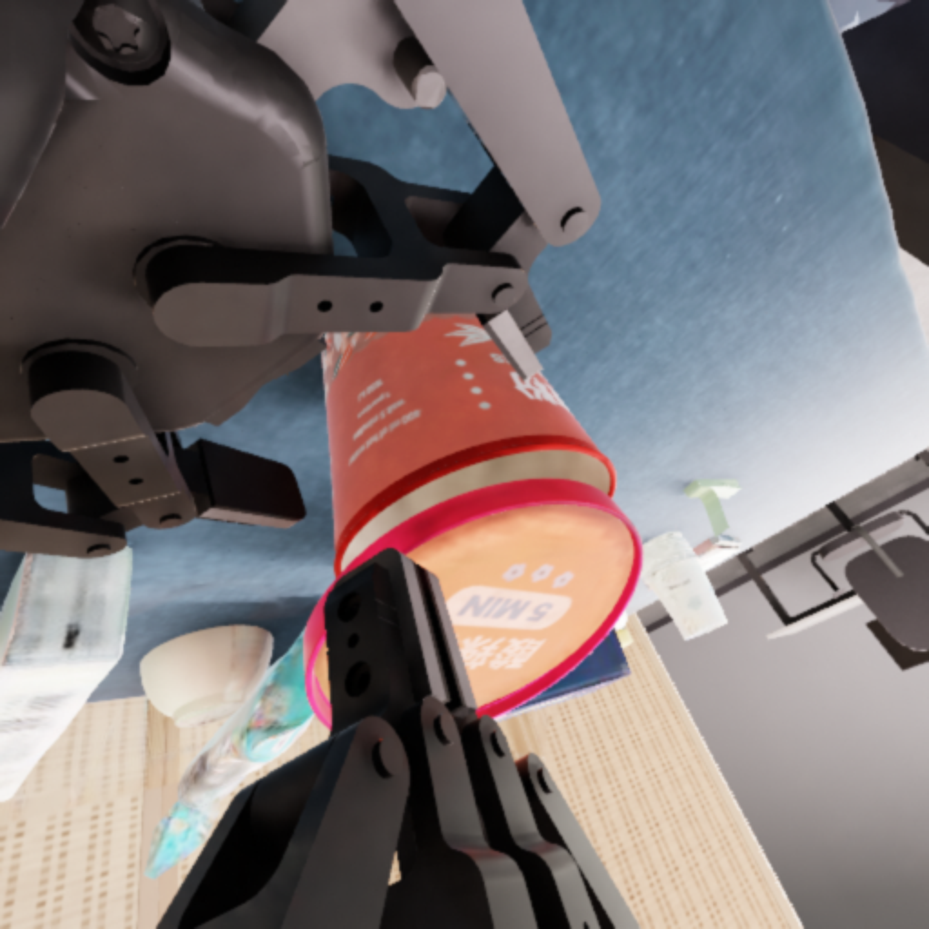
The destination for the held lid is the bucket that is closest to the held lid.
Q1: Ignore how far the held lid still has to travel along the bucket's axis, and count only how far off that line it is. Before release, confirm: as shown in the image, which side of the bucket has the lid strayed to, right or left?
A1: Left
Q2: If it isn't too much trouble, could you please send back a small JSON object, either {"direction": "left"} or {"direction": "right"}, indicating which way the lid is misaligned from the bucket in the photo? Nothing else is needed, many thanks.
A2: {"direction": "left"}
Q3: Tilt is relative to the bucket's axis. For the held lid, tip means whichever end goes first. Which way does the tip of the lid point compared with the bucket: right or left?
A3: Left
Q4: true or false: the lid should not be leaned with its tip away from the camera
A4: true
